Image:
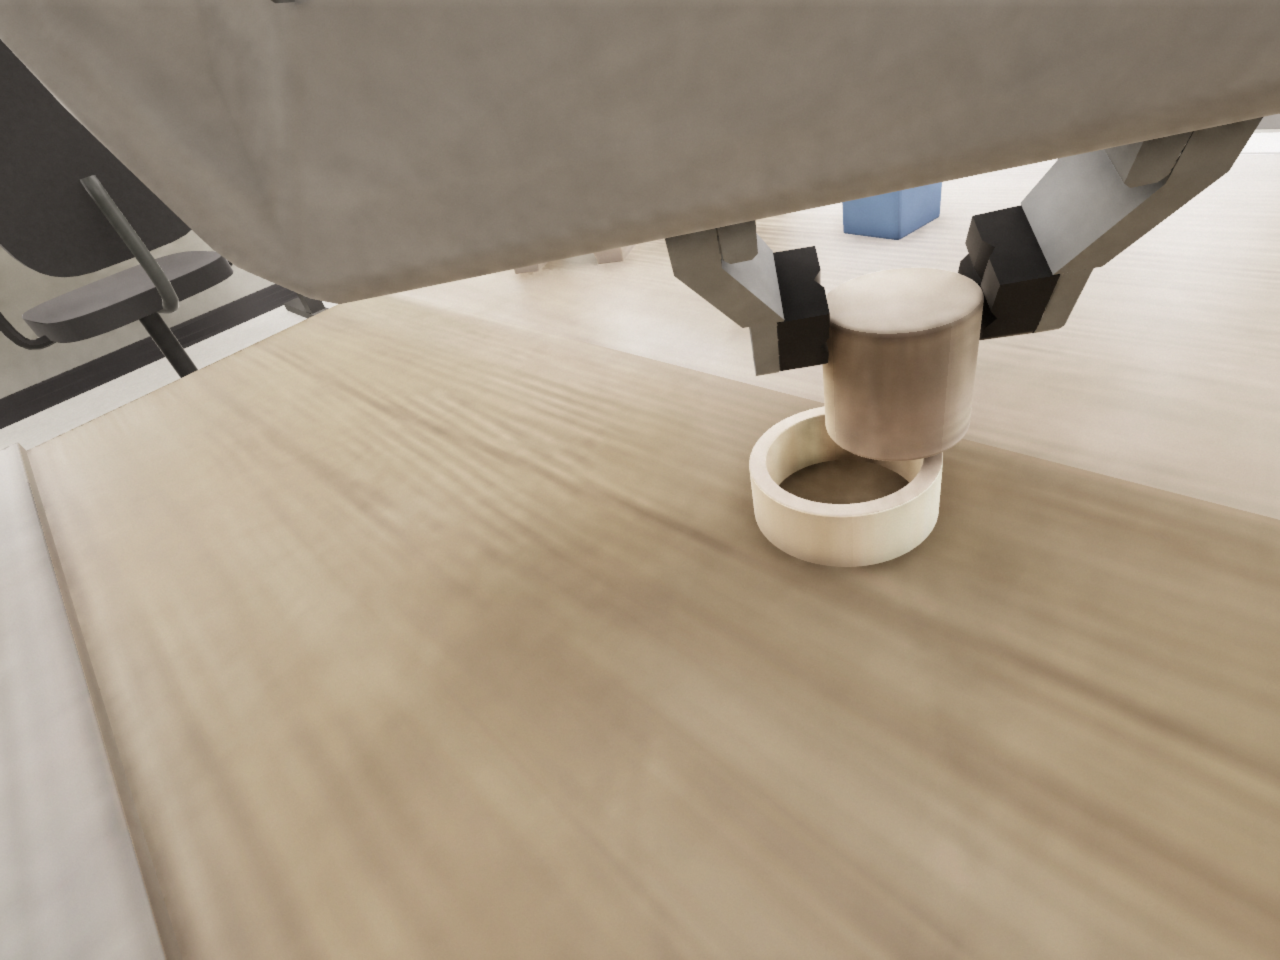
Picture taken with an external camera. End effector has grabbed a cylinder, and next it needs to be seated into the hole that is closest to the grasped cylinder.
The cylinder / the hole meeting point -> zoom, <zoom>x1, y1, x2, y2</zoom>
<zoom>660, 200, 1080, 620</zoom>
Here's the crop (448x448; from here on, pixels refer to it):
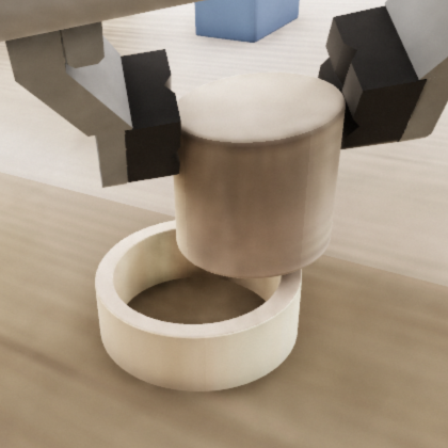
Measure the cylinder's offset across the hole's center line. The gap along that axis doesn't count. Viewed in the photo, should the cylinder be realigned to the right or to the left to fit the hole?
Left
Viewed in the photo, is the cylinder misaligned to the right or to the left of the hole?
Right
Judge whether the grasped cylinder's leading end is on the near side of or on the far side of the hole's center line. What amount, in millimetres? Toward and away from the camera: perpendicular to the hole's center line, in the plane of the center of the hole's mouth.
far side, 8 mm
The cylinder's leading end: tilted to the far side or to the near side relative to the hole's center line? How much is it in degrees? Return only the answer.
0 degrees
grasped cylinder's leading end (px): (250, 237)
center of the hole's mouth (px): (193, 271)
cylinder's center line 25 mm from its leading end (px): (253, 124)
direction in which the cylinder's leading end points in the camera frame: [0.21, 0.77, 0.60]
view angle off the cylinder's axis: 55 degrees
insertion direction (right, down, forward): [0.21, 0.78, 0.59]
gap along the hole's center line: 3 mm
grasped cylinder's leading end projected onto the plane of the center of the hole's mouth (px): (250, 249)
